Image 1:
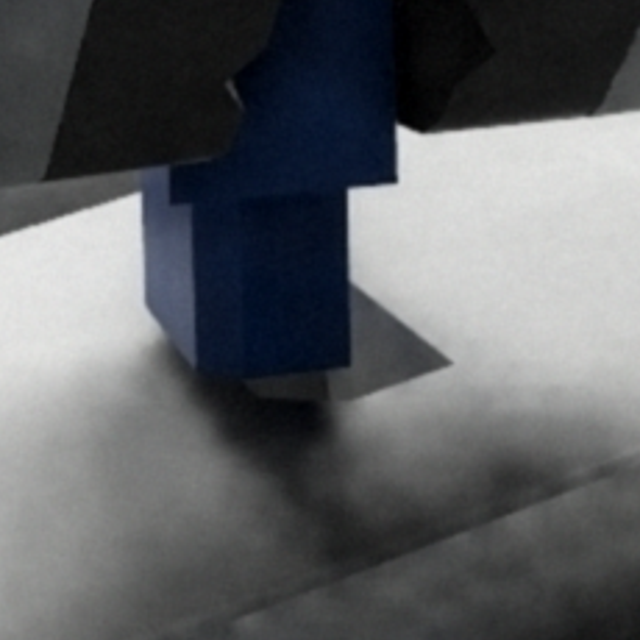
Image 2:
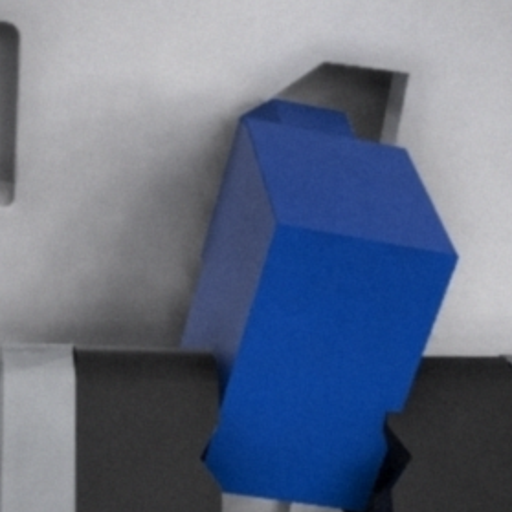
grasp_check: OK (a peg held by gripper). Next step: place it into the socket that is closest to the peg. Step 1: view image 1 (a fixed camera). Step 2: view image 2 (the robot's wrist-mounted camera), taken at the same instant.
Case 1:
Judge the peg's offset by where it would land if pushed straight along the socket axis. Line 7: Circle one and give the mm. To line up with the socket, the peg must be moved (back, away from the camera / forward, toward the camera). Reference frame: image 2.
Forward, toward the camera, 1.5 mm
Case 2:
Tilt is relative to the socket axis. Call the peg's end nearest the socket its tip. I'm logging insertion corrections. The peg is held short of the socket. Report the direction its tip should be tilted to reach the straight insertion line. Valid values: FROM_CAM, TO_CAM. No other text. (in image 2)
TO_CAM
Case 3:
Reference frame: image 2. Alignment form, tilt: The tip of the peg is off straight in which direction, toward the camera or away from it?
The tip is off straight by 5° away from the camera.
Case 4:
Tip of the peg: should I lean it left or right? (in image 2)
Right.
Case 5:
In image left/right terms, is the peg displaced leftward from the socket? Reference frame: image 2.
Yes
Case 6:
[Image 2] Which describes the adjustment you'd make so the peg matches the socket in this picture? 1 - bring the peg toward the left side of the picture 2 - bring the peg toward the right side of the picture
2
